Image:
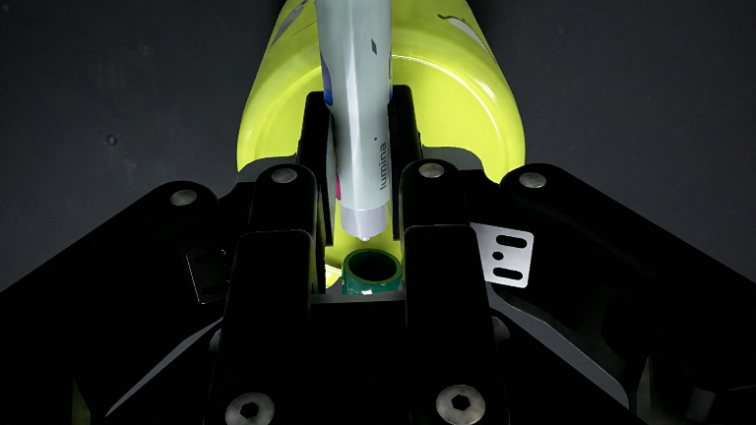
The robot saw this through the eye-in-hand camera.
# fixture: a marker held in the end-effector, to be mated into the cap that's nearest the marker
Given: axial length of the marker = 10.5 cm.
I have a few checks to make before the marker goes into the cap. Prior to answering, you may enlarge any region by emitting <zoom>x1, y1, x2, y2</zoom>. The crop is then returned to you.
<zoom>140, 80, 440, 380</zoom>
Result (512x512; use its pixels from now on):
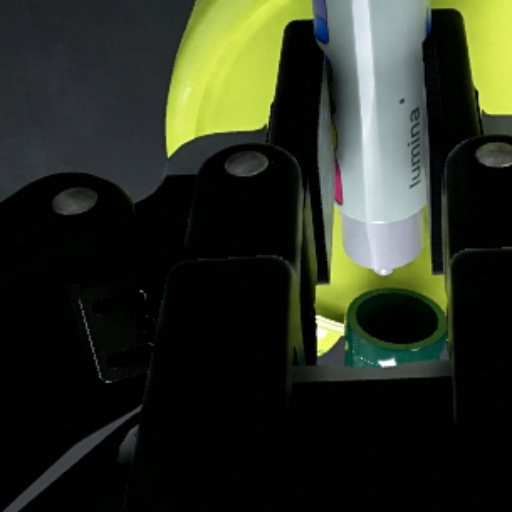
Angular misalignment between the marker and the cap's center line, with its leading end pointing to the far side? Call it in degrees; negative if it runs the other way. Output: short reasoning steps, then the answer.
If it were straight, the marker would be seen about 55° from end-on
It's seen about 44° from end-on
Its tail end leans 55 - 44 = 11° to the near side, so its leading end points to the far side
So: 11
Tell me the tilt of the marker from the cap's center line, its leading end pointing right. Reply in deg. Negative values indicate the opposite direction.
7
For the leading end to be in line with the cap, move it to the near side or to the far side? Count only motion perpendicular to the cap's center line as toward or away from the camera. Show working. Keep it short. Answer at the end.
Leading end at (384, 271), cap at (397, 317)
Gap along the axis ≈ 11.9 mm
Pushed straight in, it lands at (377, 327)
Its miss has a component of 11.7 px to the near side
Scale that way ≈ 3.45 px/mm
Offset = 11.7 / 3.45 = 3.4 mm
So: Far side
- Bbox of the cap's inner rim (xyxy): [355, 292, 438, 343]
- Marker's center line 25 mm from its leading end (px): (378, 159)
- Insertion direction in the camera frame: [-0.11, 0.84, 0.54]
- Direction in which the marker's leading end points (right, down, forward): [0.02, 0.72, 0.69]
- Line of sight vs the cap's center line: 53 deg
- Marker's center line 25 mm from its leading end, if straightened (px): (400, 142)
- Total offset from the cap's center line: 4.7 mm
